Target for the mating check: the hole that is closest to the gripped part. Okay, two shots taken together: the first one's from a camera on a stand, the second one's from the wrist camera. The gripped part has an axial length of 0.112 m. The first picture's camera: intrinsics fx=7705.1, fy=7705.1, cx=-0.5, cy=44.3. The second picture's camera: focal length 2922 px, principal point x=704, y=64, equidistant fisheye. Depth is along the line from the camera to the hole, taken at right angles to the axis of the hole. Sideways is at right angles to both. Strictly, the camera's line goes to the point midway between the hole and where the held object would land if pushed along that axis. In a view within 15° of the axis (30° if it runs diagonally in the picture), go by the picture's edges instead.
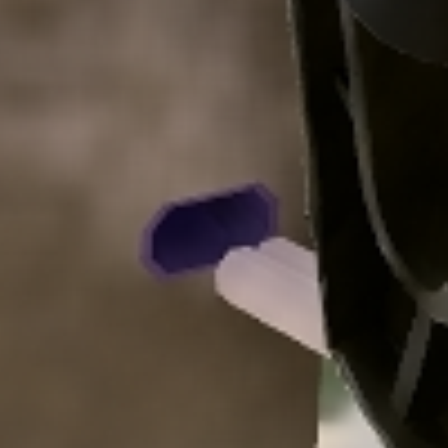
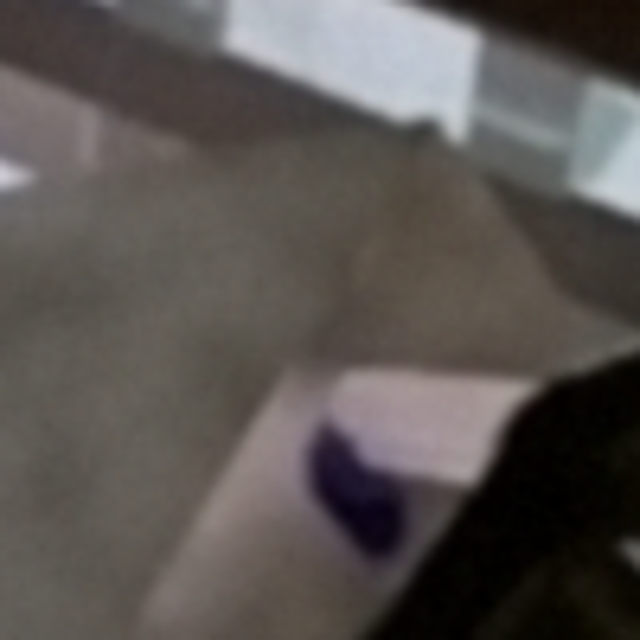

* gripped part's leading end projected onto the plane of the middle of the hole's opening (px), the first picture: x=248, y=263
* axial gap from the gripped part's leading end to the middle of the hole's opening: 0.8 mm

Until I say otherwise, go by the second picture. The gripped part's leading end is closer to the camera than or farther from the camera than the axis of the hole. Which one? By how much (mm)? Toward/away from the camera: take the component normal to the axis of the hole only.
0.0 mm

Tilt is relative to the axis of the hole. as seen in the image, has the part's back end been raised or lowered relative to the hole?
it's been lowered.
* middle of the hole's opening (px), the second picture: x=358, y=494
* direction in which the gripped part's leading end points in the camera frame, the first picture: [-0.47, -0.23, 0.85]
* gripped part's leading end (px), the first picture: x=256, y=270
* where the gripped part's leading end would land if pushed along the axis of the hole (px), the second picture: x=354, y=419
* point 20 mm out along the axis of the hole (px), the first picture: x=397, y=415

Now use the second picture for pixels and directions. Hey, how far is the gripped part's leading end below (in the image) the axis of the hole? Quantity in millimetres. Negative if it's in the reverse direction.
-3.4
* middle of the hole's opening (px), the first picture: x=210, y=231
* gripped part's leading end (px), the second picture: x=368, y=418
